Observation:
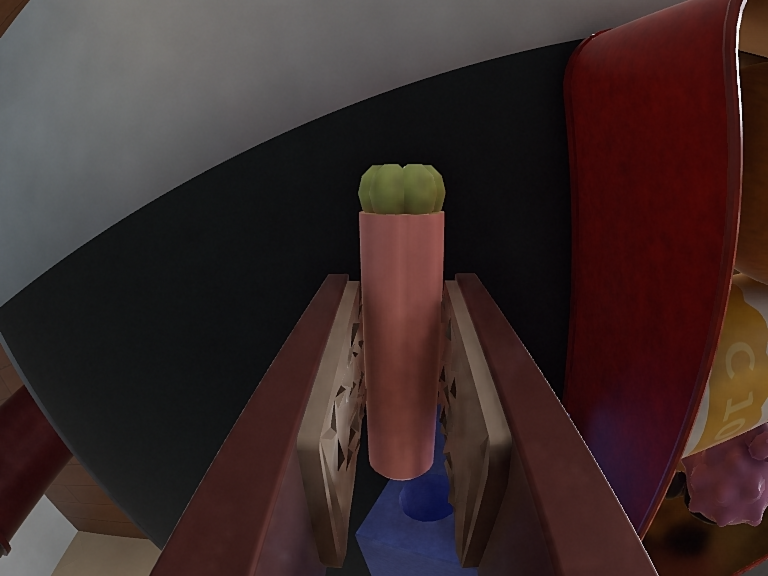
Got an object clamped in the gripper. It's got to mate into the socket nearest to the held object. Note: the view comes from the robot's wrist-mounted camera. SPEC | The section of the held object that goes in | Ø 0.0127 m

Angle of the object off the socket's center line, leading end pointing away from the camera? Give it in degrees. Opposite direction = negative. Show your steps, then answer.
If it were straight, the object would be seen about 43° from end-on
It's seen about 50° from end-on
Its tail end leans 50 - 43 = 7° further from the camera, so its leading end points nearer to the camera
Final answer: -7

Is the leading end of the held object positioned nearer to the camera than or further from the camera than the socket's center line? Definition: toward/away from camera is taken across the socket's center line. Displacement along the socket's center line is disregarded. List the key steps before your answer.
Leading end at (401, 463), socket at (429, 496)
Gap along the axis ≈ 14.8 mm
Pushed straight in, it lands at (409, 507)
Its miss has a component of 6.7 px nearer to the camera
Scale that way ≈ 3.41 px/mm
Offset = 6.7 / 3.41 = 2.0 mm
Final answer: nearer

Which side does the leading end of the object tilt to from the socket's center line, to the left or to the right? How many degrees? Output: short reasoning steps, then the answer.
Leading end at (401, 463)
50 mm back along its center line: (401, 198)
If it were straight, that would be at (353, 206)
The difference has a component of 49.3 px to the right
At about 6.82 px/mm, that's 49.3 / 6.82 = 7.2 mm
Its tail end leans asin(7.2 / 50) = 8° that way, so its leading end points to the left
Final answer: left, 8°

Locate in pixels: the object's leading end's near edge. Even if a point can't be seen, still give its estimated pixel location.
(404, 485)

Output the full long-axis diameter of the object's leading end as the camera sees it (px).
64 px

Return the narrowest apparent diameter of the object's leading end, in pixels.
40 px

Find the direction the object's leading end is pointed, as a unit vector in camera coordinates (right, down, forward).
[0.01, 0.96, 0.26]

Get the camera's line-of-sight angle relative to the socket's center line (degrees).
38°

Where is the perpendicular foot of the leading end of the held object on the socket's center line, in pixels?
(423, 453)
